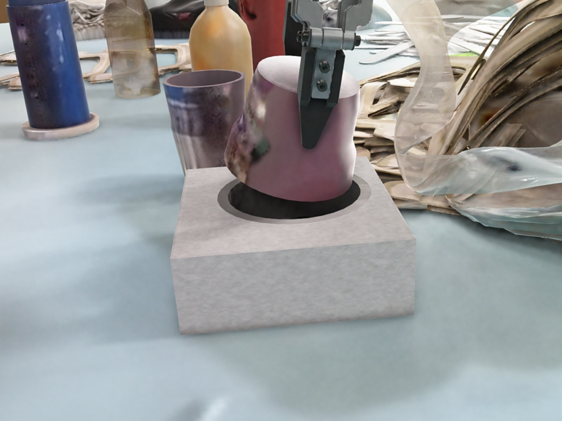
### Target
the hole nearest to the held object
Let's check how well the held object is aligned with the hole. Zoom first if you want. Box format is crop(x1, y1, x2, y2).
crop(170, 0, 450, 280)
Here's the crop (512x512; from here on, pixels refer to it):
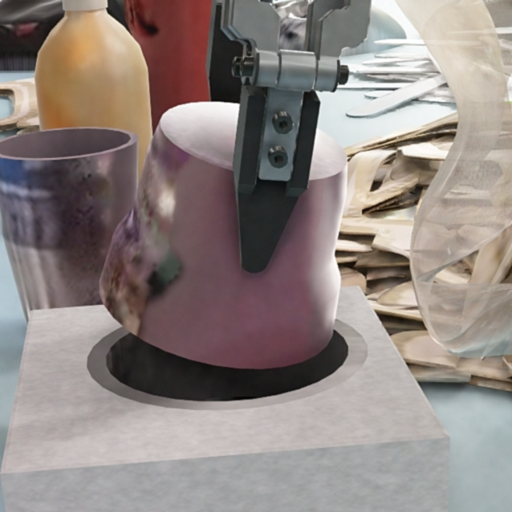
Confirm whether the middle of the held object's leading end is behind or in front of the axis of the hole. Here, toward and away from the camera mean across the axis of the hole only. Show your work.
Lower end at [217, 303], hole at [226, 351]
Gap along the axis ≈ 17.1 mm
Pushed straight in, it lands at [219, 348]
Its miss has a component of 3.1 px away from the viewer
Scale that way ≈ 1.06 px/mm
Offset = 3.1 / 1.06 = 2.9 mm
So: Behind
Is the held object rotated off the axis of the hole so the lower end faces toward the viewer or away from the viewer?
Away
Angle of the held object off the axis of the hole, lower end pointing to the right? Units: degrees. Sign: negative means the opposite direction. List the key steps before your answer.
Lower end at [217, 303]
30 mm back along its center line: [234, 225]
If it were straight, that would be at [212, 219]
The difference has a component of 21.6 px to the right
At about 2.98 px/mm, that's 21.6 / 2.98 = 7.2 mm
Its rear end leans asin(7.2 / 30) = 14° that way, so its lower end points to the left
So: -14
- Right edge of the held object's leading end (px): [332, 321]
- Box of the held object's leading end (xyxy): [99, 246, 332, 368]
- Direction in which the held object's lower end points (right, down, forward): [-0.19, 0.83, 0.53]
